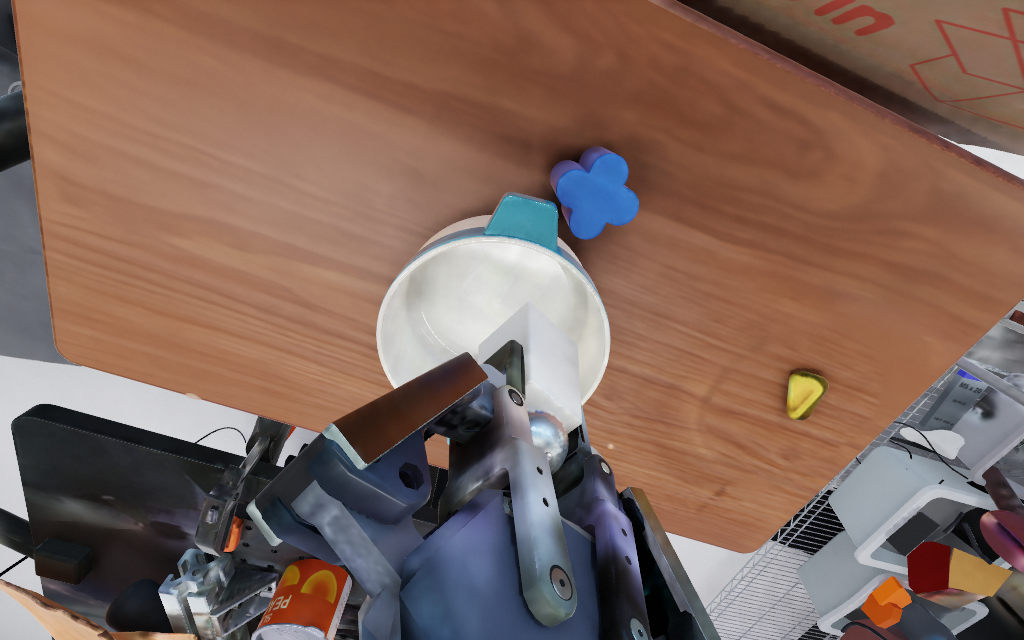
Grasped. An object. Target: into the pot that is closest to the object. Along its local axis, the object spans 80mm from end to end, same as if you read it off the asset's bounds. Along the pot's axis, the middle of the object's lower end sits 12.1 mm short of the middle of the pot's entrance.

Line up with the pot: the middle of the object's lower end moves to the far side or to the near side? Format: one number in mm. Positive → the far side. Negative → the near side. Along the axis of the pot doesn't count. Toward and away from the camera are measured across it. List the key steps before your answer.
Leading end at (528, 345), pot at (493, 350)
Gap along the axis ≈ 12.1 mm
Pushed straight in, it lands at (527, 333)
Its miss has a component of 18.6 px to the near side
Scale that way ≈ 1.63 px/mm
Offset = 18.6 / 1.63 = 11.4 mm
=> 11.4
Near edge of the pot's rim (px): (494, 242)
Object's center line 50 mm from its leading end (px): (530, 410)
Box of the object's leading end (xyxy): [477, 299, 578, 386]
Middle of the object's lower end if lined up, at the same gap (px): (492, 363)
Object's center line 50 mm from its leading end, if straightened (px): (530, 411)
